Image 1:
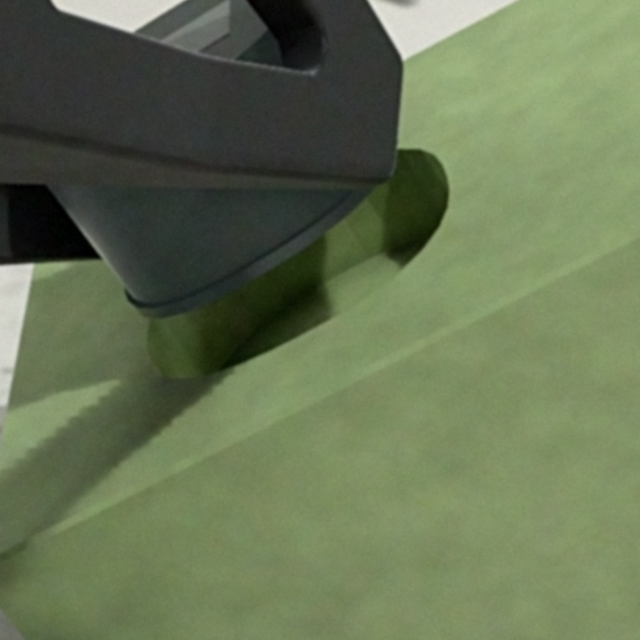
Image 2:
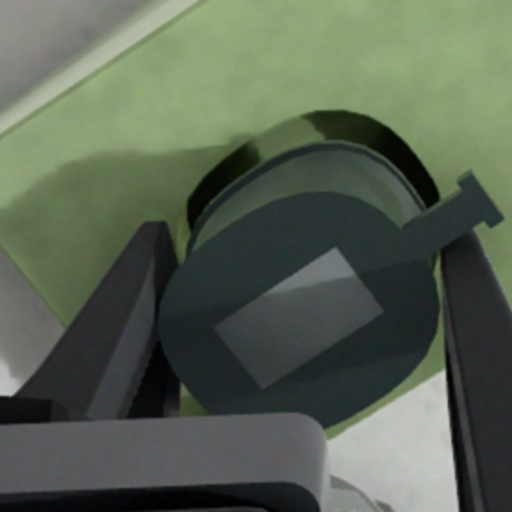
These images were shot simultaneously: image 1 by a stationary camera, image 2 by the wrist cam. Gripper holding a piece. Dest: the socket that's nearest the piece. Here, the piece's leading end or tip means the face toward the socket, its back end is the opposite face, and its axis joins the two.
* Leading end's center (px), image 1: [264, 211]
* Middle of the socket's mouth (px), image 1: [295, 258]
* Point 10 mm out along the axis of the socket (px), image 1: [248, 186]
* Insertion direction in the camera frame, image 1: [0.48, 0.79, 0.38]
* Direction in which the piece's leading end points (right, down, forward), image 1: [0.52, 0.78, 0.35]
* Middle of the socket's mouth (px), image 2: [311, 235]
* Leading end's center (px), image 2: [311, 253]
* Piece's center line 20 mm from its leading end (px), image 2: [298, 318]
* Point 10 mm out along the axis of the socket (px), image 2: [310, 262]
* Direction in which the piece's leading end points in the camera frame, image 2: [0.01, -0.28, 0.96]
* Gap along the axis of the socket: 6.6 mm
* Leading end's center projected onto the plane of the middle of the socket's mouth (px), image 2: [312, 236]
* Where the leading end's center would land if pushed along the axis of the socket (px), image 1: [295, 259]
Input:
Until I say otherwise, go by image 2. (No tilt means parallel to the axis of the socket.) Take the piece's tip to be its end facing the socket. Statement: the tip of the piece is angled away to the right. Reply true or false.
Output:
true
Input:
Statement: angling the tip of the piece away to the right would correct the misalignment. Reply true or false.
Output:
false
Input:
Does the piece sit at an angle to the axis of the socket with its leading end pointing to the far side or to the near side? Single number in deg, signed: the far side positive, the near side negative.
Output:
-1
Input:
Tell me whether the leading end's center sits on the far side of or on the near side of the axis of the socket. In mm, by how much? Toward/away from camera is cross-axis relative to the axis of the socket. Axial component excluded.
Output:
Far side, 0.1 mm
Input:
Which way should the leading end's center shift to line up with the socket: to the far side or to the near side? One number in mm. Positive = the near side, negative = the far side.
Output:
0.1
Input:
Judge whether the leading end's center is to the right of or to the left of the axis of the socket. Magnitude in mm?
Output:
Right, 0.1 mm
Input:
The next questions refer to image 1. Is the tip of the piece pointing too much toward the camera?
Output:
Yes
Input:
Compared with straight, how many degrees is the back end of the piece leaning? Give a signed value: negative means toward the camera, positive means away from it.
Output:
+2°
